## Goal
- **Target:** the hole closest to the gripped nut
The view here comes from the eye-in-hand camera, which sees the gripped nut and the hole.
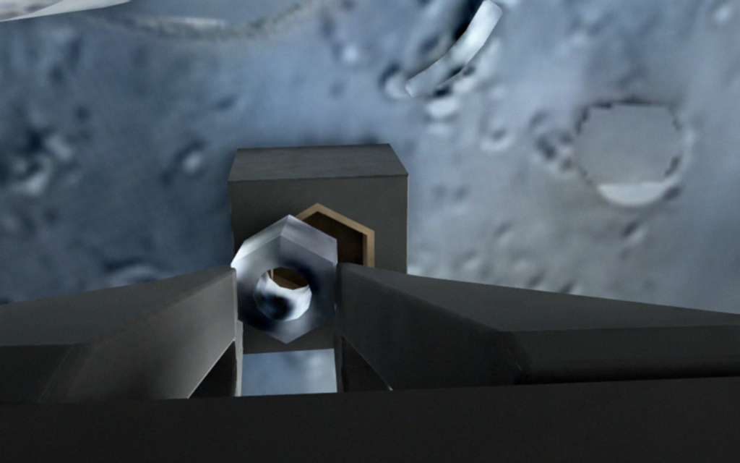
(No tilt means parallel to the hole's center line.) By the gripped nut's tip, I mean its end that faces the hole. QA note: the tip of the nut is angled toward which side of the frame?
Right
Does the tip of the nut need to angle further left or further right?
Further left
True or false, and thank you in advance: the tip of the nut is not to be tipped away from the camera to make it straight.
True
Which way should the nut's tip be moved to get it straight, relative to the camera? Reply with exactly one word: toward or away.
toward
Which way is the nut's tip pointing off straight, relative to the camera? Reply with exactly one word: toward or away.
away
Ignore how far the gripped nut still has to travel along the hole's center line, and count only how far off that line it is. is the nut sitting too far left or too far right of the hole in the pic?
too far left
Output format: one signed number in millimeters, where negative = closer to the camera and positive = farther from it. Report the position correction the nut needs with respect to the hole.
1.3
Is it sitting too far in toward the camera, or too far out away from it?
Too far in toward the camera
